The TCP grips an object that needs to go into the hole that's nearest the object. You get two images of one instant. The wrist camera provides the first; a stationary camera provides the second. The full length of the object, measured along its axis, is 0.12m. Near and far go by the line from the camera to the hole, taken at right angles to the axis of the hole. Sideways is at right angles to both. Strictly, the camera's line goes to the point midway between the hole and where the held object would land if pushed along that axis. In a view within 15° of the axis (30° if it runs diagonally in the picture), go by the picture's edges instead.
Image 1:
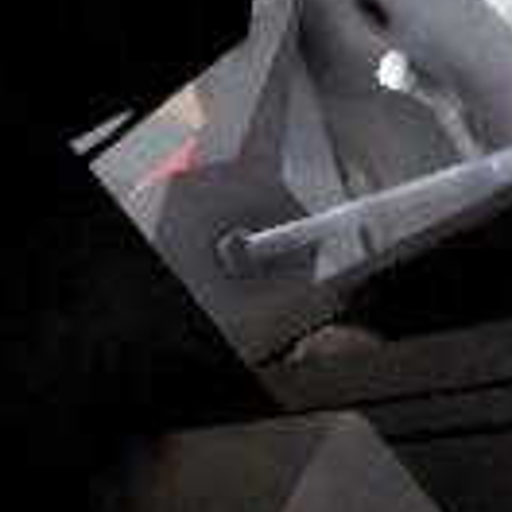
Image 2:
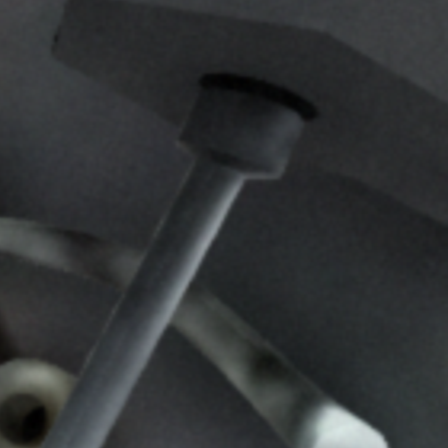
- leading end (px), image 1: (237, 254)
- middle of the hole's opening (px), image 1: (237, 253)
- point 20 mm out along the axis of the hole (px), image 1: (297, 229)
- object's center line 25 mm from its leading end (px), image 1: (325, 224)
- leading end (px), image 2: (251, 104)
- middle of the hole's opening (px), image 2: (257, 97)
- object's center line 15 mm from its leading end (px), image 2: (157, 284)
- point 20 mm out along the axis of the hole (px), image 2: (139, 336)
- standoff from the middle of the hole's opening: 0.8 mm
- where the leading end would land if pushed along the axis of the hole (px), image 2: (256, 94)
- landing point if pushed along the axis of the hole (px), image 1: (234, 255)
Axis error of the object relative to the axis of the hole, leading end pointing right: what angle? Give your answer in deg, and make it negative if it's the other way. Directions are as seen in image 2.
1
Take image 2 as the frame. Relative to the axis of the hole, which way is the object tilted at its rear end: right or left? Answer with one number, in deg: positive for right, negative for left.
-1
